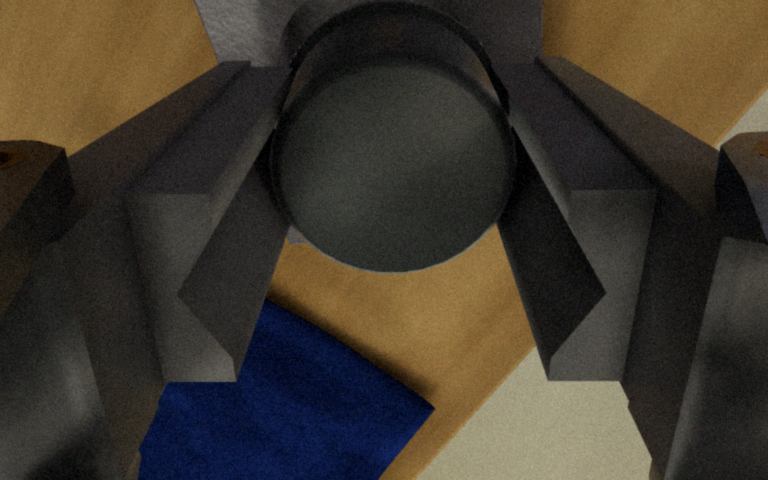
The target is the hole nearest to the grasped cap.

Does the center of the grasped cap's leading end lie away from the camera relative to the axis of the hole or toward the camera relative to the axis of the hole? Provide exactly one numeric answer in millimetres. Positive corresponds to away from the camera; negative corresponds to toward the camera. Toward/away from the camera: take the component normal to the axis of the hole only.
-2.2
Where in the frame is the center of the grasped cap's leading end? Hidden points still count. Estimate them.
(391, 113)
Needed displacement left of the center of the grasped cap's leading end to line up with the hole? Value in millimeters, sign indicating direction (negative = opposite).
+3.4
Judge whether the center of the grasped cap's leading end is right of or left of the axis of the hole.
right
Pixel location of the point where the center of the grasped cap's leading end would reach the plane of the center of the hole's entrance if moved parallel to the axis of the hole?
(394, 71)
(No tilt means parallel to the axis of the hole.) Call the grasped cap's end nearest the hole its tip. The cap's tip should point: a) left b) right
b
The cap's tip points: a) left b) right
a
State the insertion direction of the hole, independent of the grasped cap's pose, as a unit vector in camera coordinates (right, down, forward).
[0.04, -0.66, 0.75]
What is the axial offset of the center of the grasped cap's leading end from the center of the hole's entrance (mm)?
15.8
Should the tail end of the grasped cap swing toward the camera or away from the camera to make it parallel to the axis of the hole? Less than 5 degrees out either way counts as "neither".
away
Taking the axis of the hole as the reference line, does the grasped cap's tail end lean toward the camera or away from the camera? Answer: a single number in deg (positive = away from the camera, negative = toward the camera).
-10
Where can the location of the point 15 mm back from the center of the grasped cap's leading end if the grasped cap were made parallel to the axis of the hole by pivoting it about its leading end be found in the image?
(387, 162)
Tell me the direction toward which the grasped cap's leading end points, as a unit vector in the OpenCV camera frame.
[0.00, -0.52, 0.85]
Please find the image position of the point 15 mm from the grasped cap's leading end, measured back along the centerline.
(392, 147)
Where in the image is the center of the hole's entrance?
(375, 79)
